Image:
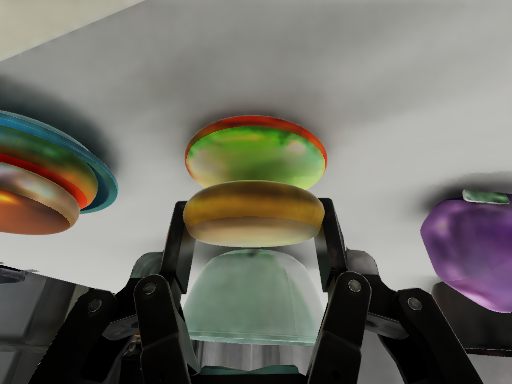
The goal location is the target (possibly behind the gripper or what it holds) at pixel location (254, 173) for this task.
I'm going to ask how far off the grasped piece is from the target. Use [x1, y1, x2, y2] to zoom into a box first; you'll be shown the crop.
[170, 40, 440, 310]
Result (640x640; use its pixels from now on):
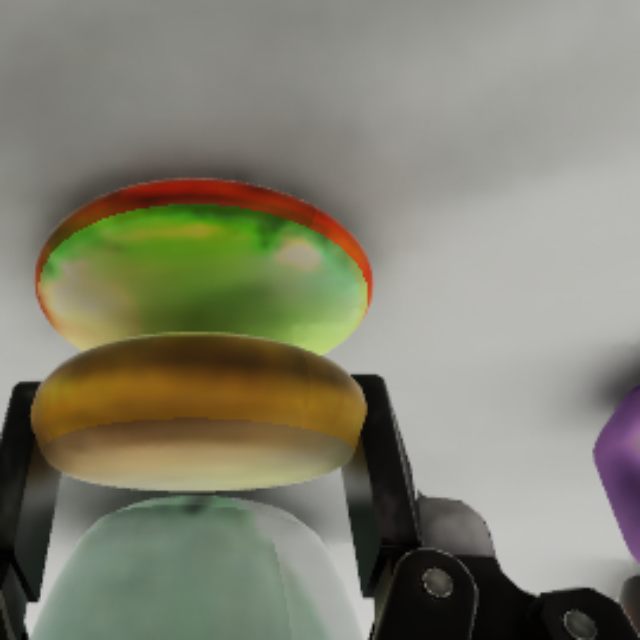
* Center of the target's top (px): [199, 315]
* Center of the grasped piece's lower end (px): [202, 377]
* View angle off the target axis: 57 degrees
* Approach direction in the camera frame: [0.03, -0.87, 0.50]
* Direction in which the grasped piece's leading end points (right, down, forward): [0.01, -0.93, 0.36]
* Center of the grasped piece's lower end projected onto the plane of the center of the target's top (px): [205, 303]
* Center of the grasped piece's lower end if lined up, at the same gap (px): [196, 388]

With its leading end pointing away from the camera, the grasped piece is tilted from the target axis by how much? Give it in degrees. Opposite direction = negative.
-8

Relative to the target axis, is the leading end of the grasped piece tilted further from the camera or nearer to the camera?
Nearer

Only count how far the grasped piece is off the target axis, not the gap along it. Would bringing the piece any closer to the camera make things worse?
Yes

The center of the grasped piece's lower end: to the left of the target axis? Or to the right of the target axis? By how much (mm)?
1 mm right

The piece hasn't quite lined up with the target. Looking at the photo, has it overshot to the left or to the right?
It has overshot to the right.

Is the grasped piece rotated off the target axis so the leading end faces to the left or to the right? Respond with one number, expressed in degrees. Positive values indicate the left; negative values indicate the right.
+1
